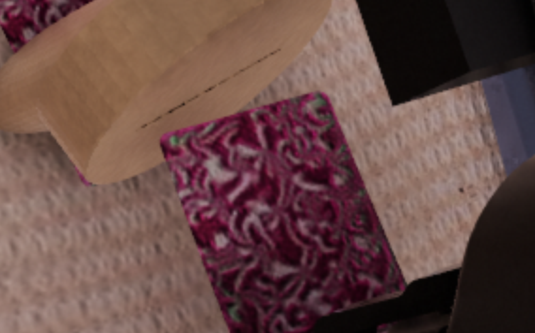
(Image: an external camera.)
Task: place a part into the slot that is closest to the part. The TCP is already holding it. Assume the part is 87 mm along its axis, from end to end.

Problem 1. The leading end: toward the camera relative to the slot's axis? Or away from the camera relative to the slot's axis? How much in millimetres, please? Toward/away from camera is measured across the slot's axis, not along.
Unclear from this view: probably between 6 mm toward and 4 mm away. A closer look or another angle would help.

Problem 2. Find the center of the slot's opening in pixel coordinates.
(212, 87)

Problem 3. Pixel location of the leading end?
(243, 111)

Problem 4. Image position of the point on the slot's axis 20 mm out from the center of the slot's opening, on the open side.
(253, 139)

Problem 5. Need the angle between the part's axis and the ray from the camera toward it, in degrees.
78

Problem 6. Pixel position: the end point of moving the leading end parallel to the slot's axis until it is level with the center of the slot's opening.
(217, 79)

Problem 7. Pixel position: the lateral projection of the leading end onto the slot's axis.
(237, 119)

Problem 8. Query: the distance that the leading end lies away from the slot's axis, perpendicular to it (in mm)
5
